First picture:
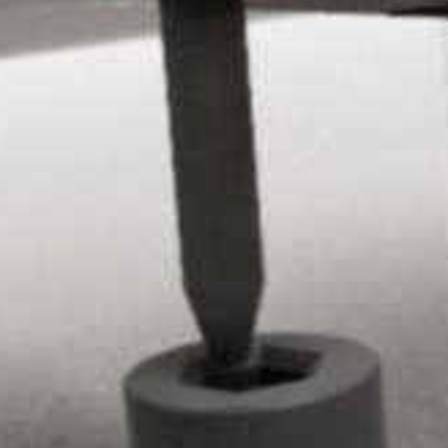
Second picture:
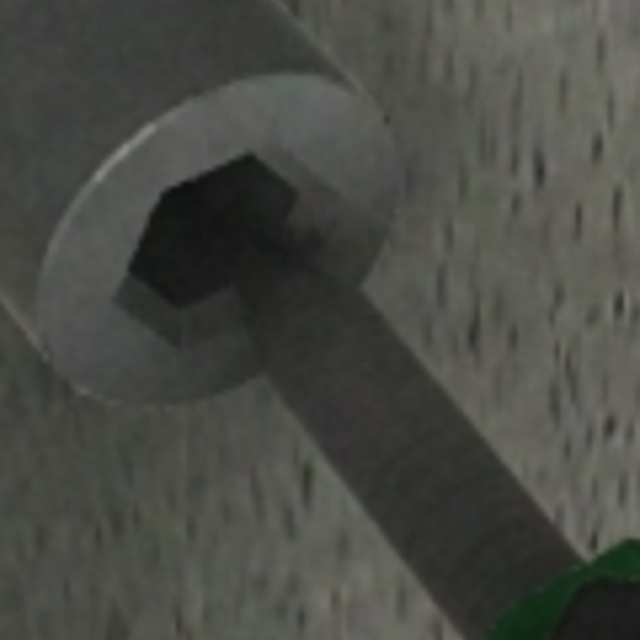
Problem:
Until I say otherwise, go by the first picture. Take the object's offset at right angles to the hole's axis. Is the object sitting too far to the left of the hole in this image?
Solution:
Yes
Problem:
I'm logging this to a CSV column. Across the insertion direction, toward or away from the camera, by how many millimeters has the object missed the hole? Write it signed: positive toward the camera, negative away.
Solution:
-0.8
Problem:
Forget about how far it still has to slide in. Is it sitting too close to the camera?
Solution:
No
